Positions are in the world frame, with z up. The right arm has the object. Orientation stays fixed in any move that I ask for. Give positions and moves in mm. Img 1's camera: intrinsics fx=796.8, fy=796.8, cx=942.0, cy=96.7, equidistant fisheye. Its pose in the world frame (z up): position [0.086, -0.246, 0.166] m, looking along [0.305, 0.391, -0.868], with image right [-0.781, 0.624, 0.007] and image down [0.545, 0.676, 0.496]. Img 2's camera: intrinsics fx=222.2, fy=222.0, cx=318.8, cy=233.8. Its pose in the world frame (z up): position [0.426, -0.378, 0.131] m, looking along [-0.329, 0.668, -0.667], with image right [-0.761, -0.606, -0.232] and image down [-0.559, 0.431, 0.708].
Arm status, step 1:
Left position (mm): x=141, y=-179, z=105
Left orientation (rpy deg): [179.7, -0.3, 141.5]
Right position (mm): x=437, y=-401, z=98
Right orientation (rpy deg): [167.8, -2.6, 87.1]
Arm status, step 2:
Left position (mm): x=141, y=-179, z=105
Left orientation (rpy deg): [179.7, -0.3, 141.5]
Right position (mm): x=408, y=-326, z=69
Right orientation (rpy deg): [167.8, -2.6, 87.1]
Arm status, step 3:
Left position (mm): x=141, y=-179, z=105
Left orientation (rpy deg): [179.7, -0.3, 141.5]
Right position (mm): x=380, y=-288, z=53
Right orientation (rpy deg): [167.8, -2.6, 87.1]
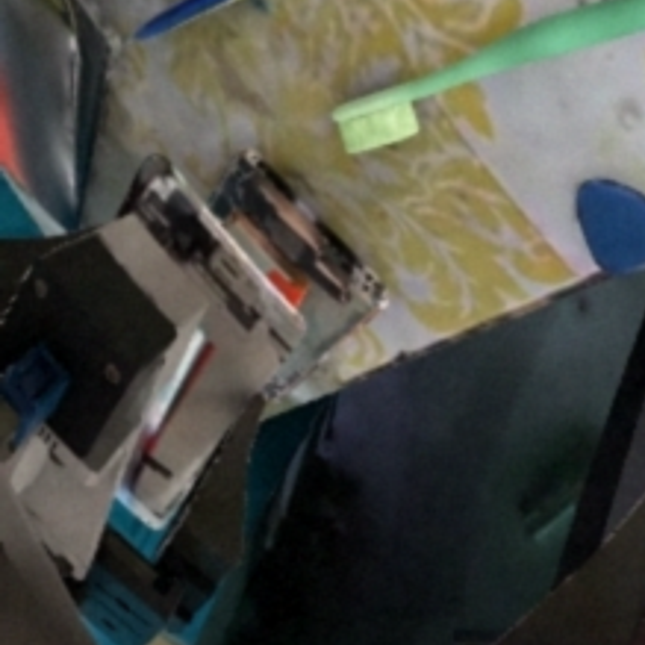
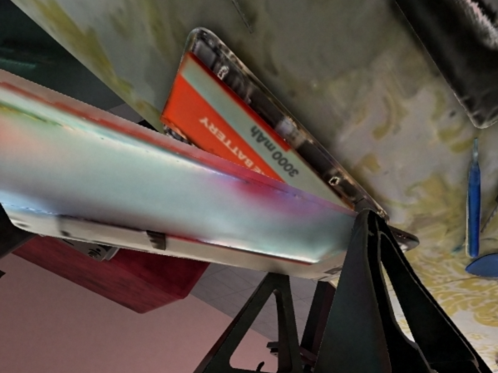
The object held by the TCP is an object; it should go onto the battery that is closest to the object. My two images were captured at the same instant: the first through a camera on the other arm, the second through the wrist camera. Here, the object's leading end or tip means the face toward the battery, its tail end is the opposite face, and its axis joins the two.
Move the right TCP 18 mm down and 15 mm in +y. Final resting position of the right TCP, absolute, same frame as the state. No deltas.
x=380, y=-273, z=35
